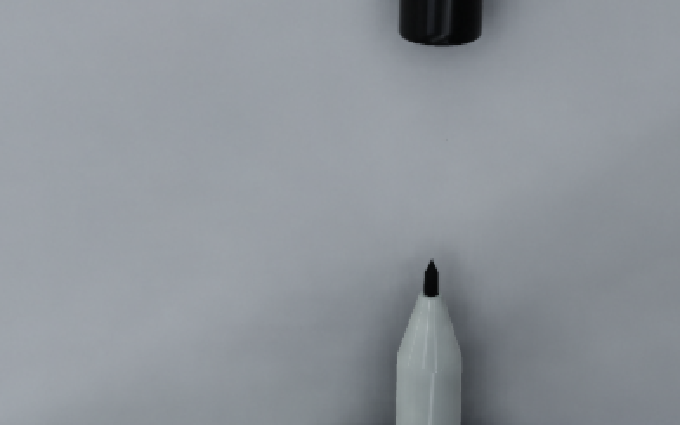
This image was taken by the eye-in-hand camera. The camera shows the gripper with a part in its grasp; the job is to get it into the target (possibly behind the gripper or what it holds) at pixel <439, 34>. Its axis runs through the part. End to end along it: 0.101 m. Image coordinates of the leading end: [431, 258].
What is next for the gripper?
Tilt the part's back end 7 degrees away from the camera, pivoting on its leading end. Then slide it straight in.
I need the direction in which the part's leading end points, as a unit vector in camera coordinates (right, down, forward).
[-0.01, -0.97, -0.24]
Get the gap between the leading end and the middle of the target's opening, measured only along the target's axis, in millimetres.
30.4 mm
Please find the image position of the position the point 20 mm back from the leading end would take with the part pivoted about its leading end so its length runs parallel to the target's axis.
[427, 387]
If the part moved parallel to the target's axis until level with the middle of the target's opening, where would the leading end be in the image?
[438, 34]
